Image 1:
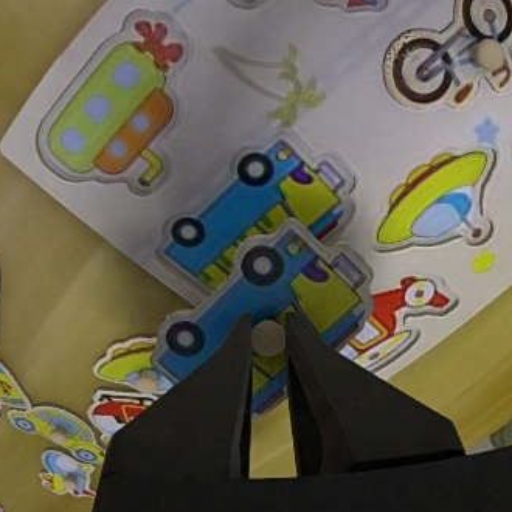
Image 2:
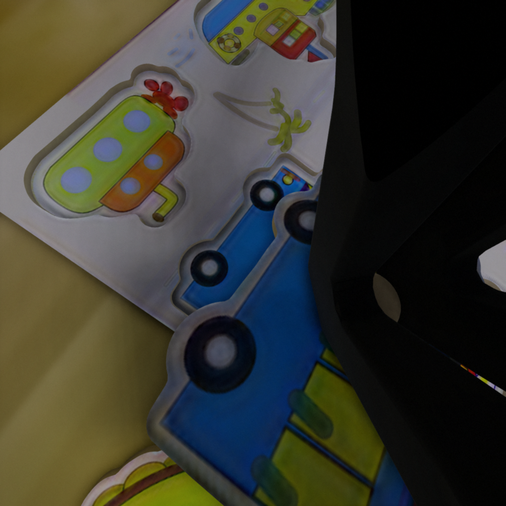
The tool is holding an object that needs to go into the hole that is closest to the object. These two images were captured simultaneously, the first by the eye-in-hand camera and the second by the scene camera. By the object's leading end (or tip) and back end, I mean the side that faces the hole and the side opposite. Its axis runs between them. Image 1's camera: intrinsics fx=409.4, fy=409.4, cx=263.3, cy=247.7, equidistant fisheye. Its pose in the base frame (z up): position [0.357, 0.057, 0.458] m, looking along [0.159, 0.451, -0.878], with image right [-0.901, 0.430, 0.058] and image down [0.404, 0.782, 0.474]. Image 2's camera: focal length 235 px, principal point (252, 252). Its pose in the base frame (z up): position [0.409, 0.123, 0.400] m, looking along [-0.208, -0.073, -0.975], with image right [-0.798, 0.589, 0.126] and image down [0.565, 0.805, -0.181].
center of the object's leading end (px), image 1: (265, 323)
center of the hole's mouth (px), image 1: (258, 225)
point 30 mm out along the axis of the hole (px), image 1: (263, 265)
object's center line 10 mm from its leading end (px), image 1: (267, 335)
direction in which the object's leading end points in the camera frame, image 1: [-0.04, -0.21, 0.98]
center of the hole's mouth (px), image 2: (282, 245)
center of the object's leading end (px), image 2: (340, 307)
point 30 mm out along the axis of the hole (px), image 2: (311, 219)
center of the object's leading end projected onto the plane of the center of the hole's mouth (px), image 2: (296, 303)
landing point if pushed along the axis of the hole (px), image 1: (260, 274)
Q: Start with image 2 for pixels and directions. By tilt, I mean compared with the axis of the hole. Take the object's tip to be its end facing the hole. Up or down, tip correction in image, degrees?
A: Up 15.9°
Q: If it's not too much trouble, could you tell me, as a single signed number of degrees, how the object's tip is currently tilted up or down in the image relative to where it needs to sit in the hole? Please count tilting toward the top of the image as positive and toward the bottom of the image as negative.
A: -15.9°
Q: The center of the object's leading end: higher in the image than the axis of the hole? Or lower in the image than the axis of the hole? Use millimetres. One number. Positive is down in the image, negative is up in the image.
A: 22
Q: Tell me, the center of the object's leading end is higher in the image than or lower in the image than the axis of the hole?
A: lower
